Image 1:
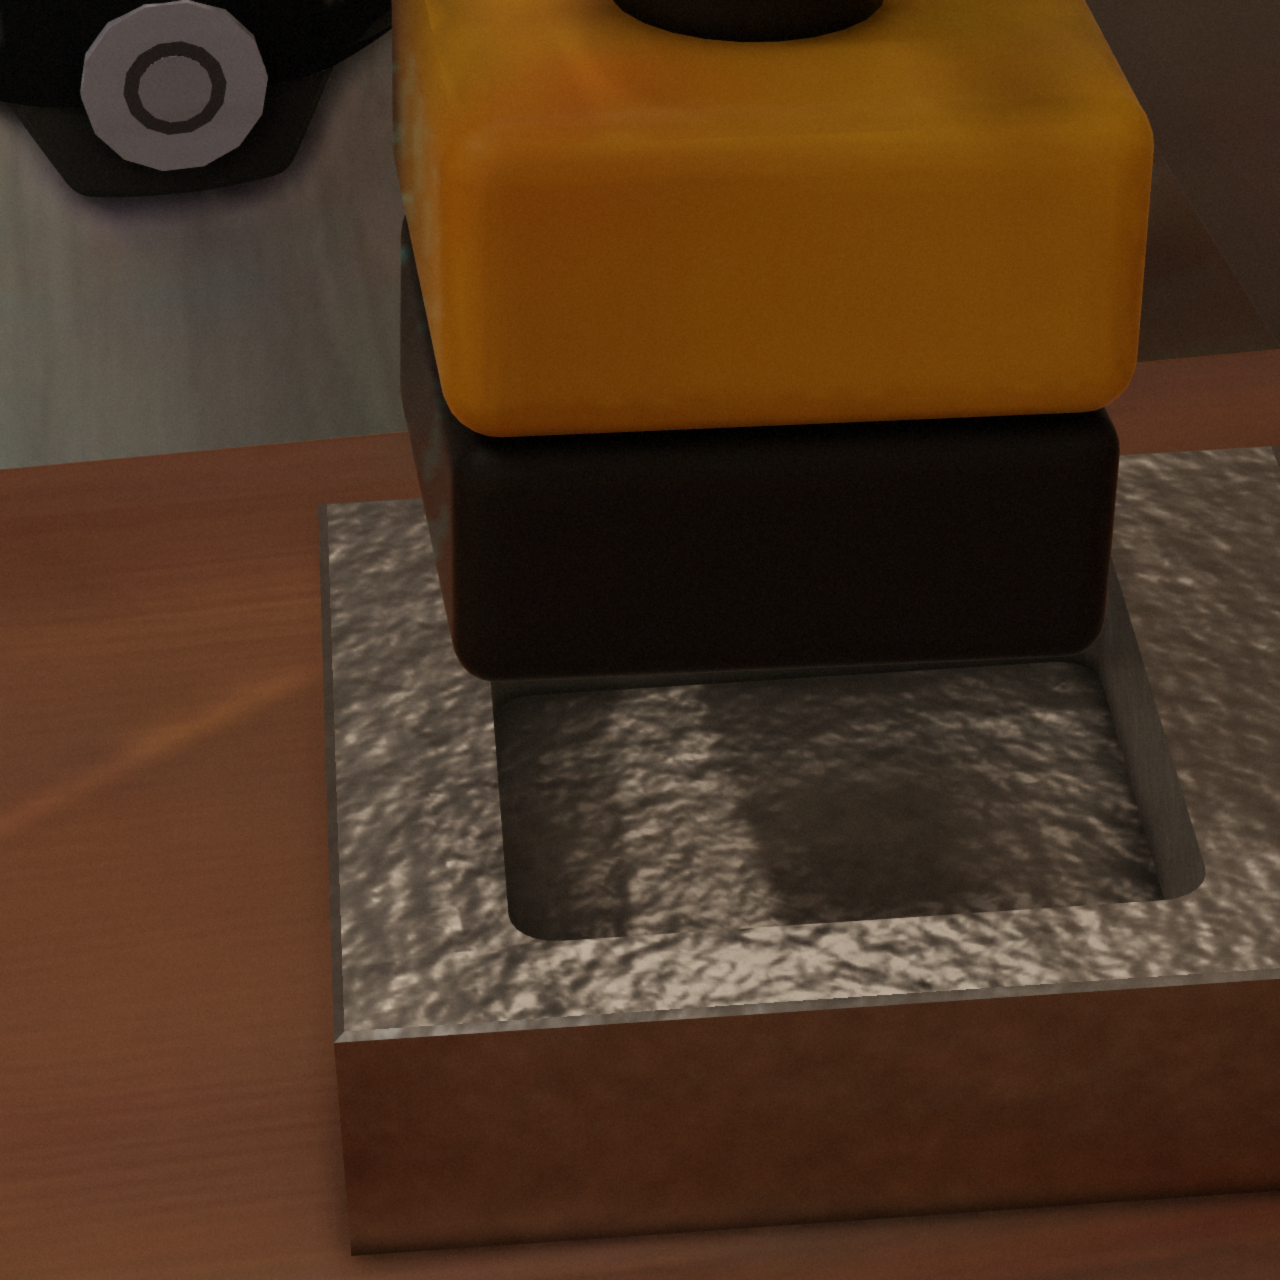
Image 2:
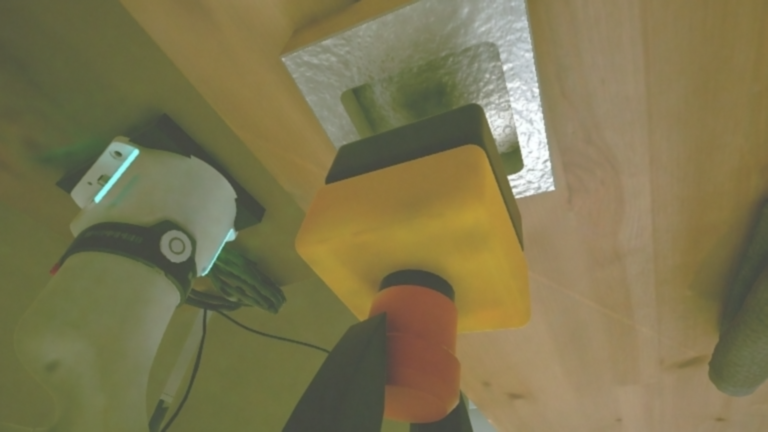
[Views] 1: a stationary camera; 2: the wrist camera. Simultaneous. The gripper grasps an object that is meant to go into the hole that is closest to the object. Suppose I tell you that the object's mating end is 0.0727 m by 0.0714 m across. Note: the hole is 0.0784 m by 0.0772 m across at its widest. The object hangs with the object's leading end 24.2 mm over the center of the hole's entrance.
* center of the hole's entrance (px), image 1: [825, 720]
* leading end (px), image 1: [734, 527]
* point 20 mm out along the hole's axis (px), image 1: [826, 578]
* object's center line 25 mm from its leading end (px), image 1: [744, 331]
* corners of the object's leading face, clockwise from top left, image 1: [401, 404], [971, 385], [1104, 663], [462, 690]
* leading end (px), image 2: [432, 181]
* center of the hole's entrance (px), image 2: [436, 134]
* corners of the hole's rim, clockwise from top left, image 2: [336, 93], [495, 36], [525, 171], [395, 202]
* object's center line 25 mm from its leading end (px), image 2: [426, 216]
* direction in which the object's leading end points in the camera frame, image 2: [0.19, -0.69, 0.69]
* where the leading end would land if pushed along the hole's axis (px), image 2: [432, 152]
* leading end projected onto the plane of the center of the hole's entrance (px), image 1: [737, 699]

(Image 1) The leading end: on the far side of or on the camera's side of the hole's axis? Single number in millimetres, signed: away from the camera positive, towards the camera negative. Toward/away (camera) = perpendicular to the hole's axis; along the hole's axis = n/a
4

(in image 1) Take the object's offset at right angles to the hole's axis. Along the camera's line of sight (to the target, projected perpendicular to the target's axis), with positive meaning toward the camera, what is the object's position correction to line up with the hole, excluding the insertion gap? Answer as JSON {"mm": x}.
{"mm": 4}

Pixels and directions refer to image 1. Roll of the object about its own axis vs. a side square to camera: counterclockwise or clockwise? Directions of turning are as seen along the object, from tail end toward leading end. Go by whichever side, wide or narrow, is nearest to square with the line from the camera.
counterclockwise

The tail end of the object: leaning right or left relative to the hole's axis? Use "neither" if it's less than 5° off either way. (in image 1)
neither

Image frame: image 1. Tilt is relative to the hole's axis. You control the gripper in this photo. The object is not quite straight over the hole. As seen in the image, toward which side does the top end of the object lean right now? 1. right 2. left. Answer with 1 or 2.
1

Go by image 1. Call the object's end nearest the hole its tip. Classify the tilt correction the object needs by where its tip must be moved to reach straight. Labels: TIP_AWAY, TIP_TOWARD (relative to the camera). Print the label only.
TIP_AWAY

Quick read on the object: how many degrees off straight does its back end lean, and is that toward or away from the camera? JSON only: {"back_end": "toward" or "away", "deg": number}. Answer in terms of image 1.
{"back_end": "away", "deg": 5}

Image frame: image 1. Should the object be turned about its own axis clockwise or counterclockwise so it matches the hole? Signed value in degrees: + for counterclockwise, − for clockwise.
-4

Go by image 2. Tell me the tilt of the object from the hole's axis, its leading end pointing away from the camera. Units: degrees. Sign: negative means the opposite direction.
2
